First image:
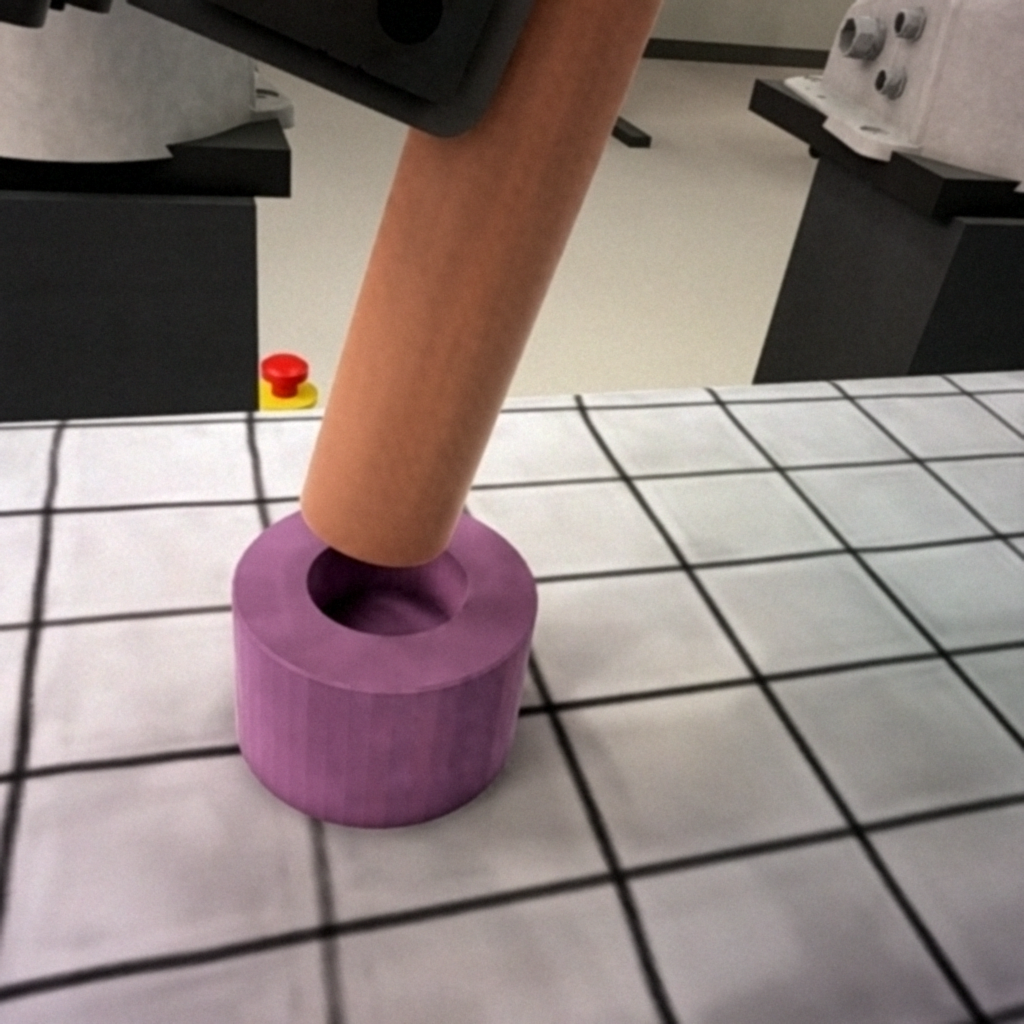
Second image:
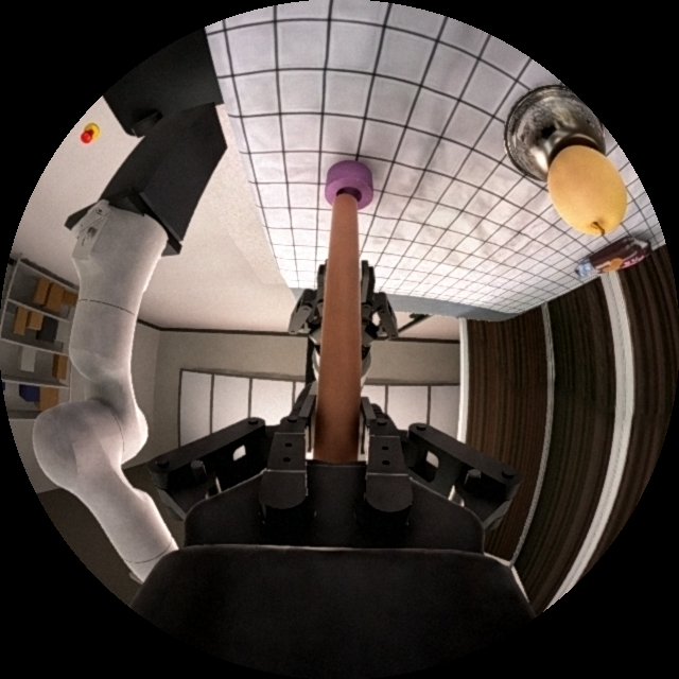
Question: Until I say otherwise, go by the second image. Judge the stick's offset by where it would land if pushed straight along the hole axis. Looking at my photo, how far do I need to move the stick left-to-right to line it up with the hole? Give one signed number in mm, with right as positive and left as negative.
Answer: +4 mm
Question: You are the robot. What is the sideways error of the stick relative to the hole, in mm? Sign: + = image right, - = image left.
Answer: -4 mm
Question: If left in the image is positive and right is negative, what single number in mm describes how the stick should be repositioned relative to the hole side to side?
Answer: -4 mm
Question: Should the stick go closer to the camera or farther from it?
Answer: Closer
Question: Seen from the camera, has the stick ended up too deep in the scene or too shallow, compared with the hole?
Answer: Too deep
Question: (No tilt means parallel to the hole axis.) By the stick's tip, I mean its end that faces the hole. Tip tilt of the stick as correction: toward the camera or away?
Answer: As correction, the tip should be tilted 13° toward the camera.
